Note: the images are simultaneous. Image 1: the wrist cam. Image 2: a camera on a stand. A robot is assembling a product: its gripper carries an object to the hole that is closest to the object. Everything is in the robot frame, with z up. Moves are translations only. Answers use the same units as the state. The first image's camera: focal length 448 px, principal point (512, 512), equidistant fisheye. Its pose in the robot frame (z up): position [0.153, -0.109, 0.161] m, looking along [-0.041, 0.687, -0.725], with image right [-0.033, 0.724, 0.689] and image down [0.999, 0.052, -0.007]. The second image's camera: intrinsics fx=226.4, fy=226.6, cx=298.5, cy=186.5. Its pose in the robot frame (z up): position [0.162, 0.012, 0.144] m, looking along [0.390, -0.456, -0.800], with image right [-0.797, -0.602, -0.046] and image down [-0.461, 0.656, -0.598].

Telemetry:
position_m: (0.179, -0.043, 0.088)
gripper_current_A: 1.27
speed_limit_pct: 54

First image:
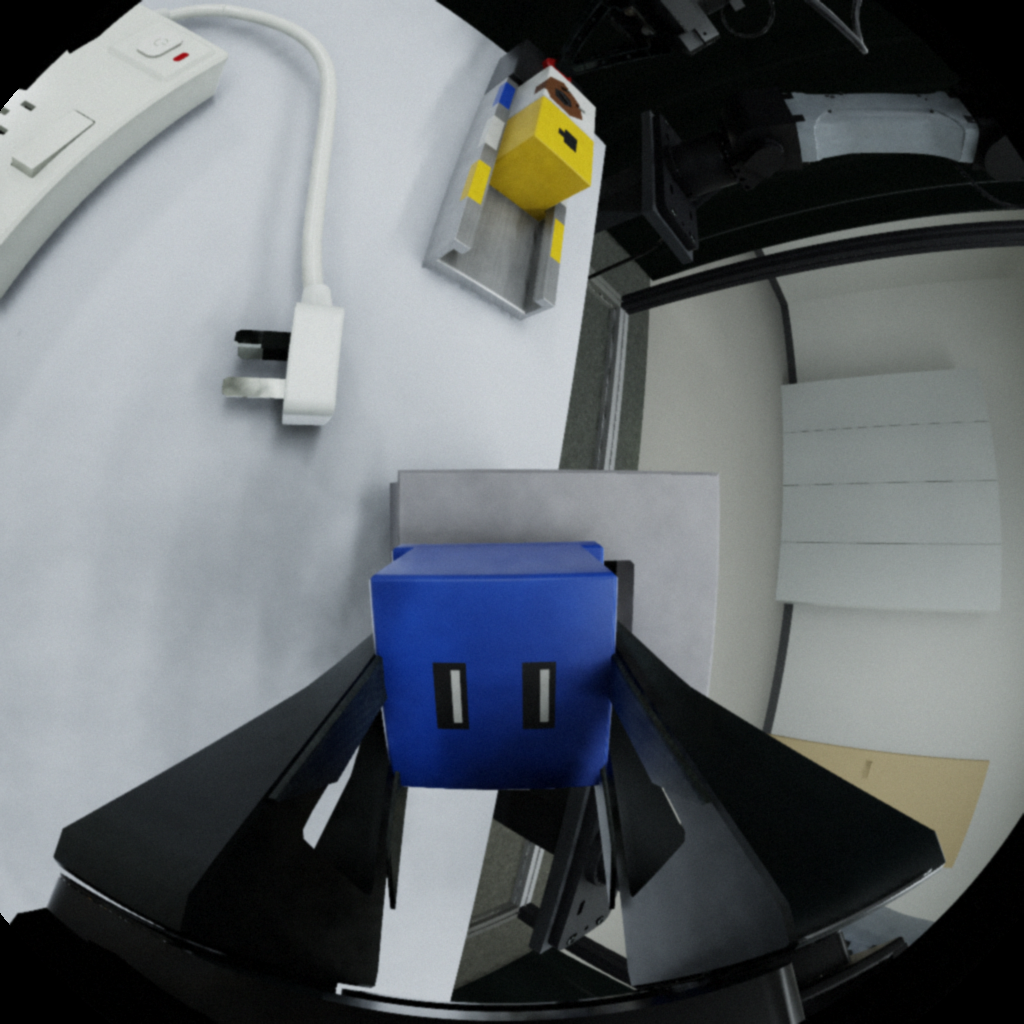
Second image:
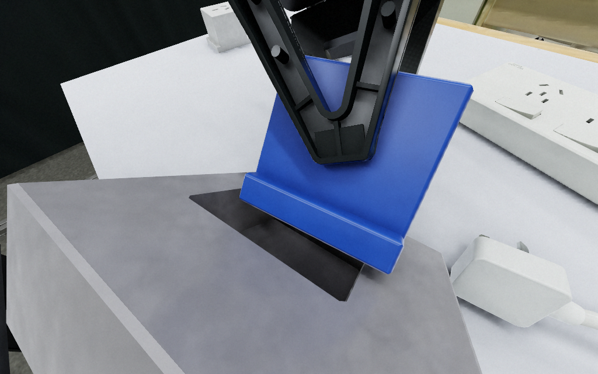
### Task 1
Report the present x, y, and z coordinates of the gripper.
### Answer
(0.179, -0.043, 0.088)
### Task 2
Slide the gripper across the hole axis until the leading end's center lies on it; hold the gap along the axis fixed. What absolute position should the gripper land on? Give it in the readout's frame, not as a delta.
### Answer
(0.185, -0.035, 0.095)
